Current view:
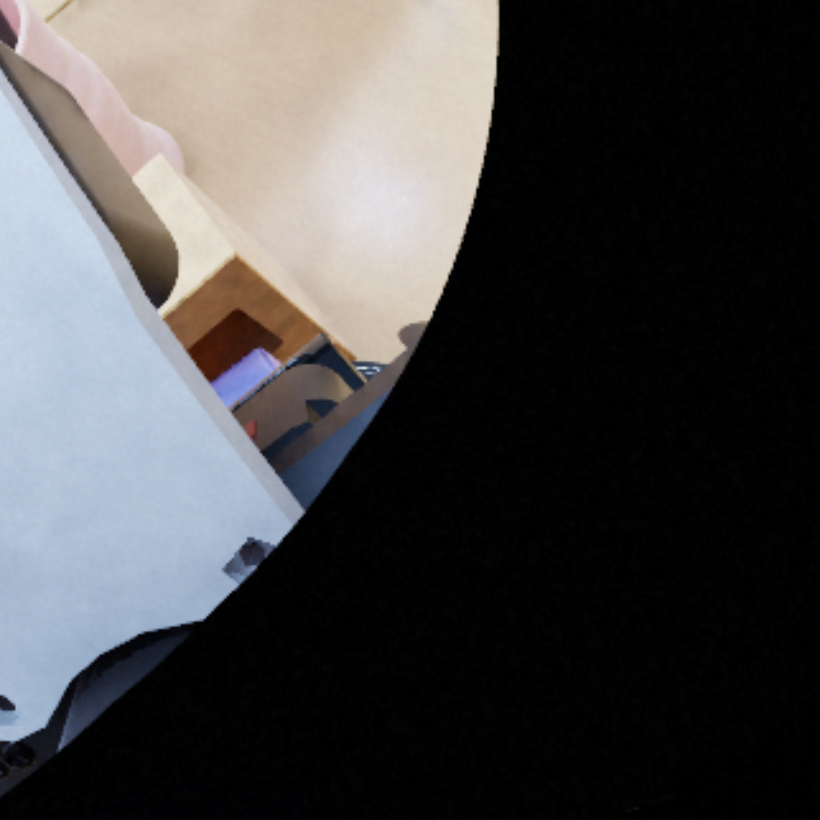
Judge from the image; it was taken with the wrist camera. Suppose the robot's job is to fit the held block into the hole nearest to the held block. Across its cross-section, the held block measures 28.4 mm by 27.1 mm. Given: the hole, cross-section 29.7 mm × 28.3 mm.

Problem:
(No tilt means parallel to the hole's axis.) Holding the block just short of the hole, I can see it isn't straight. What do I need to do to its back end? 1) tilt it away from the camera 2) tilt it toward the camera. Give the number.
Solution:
2

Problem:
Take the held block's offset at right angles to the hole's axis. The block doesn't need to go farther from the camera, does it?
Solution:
No, it doesn't.

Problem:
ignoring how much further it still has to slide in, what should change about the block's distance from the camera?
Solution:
make it closer

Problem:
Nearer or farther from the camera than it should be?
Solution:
farther
